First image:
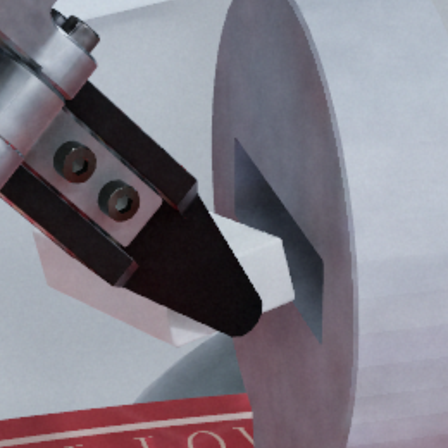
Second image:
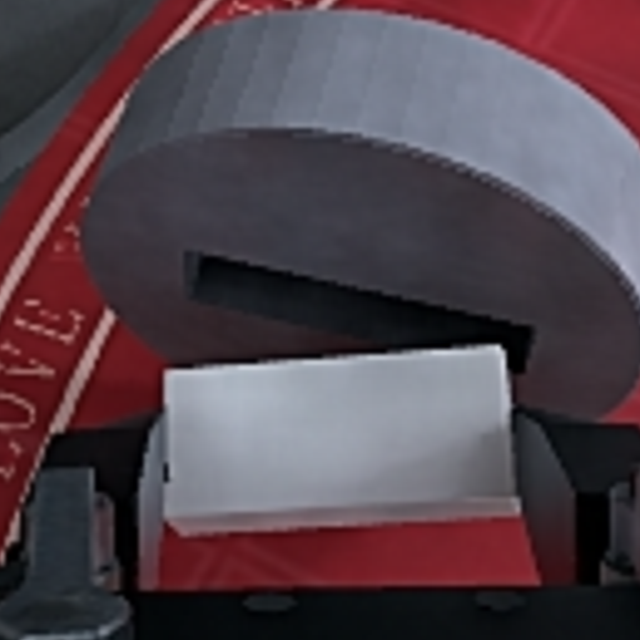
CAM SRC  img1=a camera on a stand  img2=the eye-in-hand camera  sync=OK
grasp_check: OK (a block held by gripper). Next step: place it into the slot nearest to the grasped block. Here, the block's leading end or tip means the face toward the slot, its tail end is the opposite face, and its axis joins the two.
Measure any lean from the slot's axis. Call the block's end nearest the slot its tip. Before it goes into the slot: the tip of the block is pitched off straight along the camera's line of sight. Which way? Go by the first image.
Away from the lens
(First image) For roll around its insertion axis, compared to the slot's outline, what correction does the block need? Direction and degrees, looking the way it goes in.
Clockwise 10°
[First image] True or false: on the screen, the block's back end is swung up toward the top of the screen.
False
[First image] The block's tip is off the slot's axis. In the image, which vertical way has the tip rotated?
Up
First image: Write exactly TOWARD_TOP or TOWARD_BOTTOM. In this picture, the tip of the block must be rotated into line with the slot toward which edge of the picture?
TOWARD_BOTTOM
